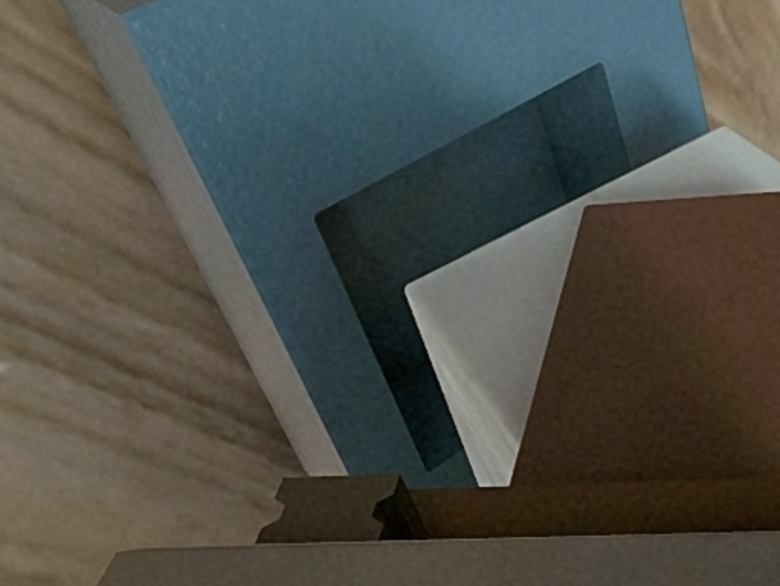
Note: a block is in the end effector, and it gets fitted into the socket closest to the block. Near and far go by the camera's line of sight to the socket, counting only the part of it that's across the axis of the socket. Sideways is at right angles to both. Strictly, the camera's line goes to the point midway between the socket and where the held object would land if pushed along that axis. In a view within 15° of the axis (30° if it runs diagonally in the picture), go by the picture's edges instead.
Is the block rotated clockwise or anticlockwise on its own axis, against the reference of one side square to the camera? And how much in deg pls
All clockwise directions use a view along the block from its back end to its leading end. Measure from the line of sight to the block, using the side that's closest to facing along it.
22 degrees clockwise
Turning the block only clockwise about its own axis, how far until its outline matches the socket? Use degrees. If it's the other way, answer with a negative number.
0
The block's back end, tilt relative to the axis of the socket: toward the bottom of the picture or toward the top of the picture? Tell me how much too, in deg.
11 degrees down
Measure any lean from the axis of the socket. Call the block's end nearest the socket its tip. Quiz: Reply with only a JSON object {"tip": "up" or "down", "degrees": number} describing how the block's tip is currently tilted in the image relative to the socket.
{"tip": "up", "degrees": 11}
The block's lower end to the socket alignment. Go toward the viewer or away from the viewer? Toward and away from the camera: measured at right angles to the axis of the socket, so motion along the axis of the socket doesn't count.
away
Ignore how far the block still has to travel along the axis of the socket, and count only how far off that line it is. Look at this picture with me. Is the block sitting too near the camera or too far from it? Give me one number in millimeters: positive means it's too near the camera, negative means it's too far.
+1.9 mm
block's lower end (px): (605, 327)
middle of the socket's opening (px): (515, 266)
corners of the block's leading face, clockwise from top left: (400, 284), (724, 121), (756, 359), (491, 522)
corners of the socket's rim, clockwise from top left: (312, 215), (602, 60), (667, 304), (427, 473)
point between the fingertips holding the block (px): (718, 385)
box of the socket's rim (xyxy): [312, 60, 667, 473]
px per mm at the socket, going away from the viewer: 4.4
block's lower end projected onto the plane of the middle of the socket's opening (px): (505, 266)
